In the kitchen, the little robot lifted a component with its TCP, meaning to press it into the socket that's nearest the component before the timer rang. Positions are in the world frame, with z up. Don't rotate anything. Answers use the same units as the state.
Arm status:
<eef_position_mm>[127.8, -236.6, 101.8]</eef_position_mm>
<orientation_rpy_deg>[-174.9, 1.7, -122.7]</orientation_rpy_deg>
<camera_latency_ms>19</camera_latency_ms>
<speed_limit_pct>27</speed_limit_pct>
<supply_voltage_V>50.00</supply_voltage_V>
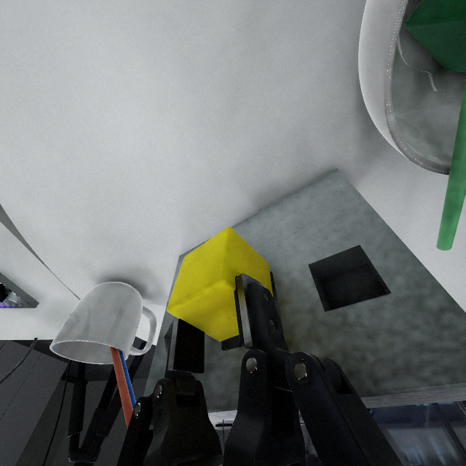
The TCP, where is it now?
[127.8, -236.6, 101.8]
